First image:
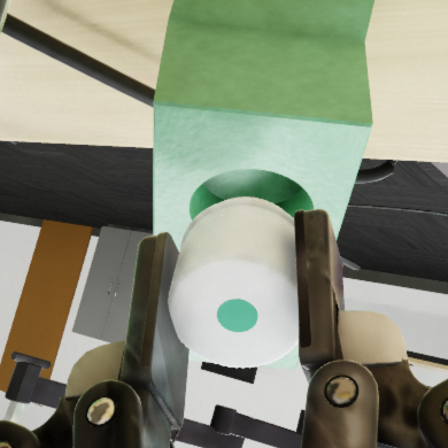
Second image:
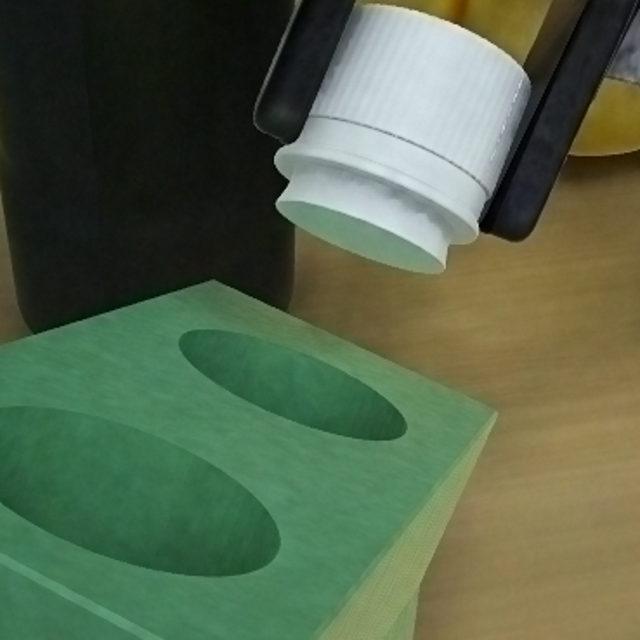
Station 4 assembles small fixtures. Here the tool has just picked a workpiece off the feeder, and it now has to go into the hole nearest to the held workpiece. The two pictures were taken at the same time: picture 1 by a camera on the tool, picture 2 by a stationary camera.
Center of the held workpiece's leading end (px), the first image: x=247, y=243
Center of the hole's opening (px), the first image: x=251, y=212
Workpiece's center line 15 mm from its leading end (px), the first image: x=242, y=278
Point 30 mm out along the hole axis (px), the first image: x=247, y=305
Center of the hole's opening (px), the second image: x=293, y=382
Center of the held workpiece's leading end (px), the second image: x=358, y=238
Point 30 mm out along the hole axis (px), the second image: x=376, y=178
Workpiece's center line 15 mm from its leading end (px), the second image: x=398, y=140
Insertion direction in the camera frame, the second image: [-0.35, 0.88, 0.31]
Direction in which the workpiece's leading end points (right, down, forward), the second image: [-0.38, 0.93, -0.03]
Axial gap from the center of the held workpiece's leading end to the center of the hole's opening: 19.9 mm
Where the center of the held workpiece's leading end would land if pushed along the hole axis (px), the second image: x=307, y=364
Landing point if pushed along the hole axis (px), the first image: x=250, y=183
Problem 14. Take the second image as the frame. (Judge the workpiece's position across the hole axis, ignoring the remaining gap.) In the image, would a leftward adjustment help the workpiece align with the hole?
Yes
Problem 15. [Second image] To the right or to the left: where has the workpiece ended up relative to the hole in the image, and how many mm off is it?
To the right, 0.9 mm
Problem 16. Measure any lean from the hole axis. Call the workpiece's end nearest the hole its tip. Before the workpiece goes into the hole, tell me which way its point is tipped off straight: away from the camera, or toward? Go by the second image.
Toward
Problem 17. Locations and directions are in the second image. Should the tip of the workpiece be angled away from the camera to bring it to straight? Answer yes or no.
yes
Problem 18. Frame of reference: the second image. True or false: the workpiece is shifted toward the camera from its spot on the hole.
False
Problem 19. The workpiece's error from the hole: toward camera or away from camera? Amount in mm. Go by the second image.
Away from camera, 11.7 mm.
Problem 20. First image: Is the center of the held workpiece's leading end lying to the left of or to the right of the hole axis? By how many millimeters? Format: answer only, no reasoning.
0.6 mm left
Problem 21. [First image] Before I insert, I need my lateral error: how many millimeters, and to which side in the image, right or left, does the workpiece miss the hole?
0.6 mm, left
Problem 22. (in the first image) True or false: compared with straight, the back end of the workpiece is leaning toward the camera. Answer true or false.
true
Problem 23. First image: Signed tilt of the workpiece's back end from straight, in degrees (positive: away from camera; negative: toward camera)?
-20°
